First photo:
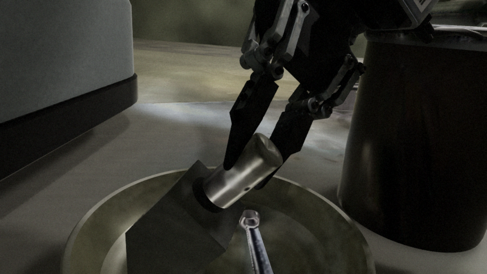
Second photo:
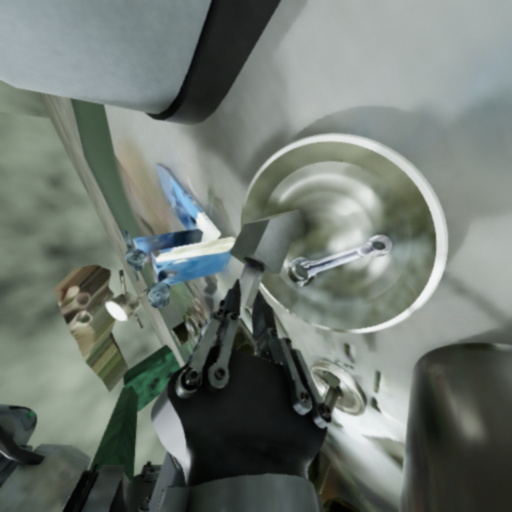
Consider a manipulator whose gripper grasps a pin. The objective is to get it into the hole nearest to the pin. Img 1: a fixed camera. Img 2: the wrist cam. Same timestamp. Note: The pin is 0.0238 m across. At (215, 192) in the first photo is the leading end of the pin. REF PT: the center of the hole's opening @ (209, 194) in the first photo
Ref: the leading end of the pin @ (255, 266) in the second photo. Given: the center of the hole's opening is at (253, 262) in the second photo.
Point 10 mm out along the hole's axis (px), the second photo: (250, 270)
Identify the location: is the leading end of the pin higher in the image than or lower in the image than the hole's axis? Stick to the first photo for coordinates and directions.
Lower
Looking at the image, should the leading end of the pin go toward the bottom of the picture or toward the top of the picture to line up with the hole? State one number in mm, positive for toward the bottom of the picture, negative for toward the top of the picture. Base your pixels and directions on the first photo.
-2.0
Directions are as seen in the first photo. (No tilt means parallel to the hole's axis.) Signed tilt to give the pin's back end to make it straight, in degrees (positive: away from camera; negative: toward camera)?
-5°
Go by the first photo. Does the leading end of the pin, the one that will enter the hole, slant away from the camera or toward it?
toward
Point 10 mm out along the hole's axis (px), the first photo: (219, 185)
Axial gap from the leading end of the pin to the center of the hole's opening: 2.9 mm
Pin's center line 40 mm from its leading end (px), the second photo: (243, 299)
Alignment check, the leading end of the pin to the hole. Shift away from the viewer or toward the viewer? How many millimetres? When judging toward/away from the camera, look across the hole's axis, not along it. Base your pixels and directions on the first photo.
Toward, 2.6 mm
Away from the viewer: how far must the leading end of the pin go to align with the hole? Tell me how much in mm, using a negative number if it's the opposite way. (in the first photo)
-2.6
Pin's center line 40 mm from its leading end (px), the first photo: (261, 154)
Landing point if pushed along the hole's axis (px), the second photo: (256, 263)
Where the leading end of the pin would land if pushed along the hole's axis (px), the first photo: (213, 195)
